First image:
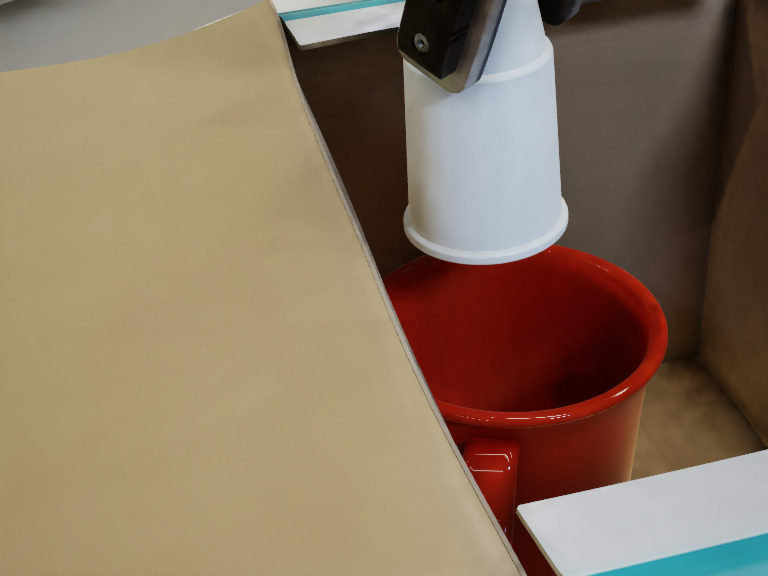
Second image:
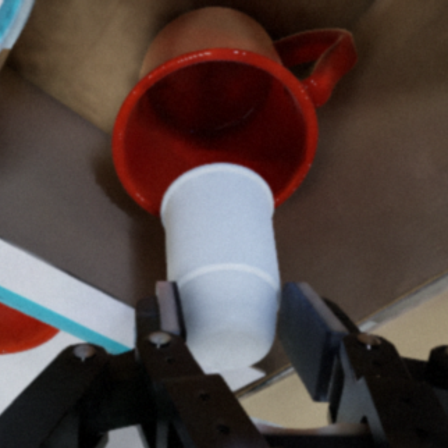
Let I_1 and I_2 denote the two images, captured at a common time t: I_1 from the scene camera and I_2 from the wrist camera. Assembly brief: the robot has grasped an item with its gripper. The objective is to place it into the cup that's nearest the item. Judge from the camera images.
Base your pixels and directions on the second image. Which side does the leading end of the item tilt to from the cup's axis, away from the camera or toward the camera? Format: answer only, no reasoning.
Toward
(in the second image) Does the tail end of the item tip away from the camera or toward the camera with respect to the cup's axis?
Away
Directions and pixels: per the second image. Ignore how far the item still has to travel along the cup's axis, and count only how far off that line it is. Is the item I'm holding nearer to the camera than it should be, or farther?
It's farther than it should be.
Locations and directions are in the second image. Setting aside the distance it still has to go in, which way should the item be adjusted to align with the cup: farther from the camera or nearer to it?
Nearer
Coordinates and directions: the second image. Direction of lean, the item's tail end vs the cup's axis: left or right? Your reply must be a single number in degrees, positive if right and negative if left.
+1.2
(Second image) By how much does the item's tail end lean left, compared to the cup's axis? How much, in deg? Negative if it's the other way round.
-1.2
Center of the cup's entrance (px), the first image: (509, 320)
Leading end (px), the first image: (485, 224)
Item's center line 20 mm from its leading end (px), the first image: (482, 160)
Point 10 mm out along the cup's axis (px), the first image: (509, 291)
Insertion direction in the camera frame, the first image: [0.05, 0.83, 0.55]
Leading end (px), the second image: (215, 207)
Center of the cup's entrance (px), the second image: (211, 153)
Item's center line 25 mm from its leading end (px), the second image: (219, 249)
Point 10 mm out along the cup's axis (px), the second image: (212, 165)
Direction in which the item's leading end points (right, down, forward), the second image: [0.08, -0.73, 0.68]
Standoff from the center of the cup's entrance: 3.09 cm
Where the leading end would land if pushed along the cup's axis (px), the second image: (213, 166)
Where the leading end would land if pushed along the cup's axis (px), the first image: (486, 314)
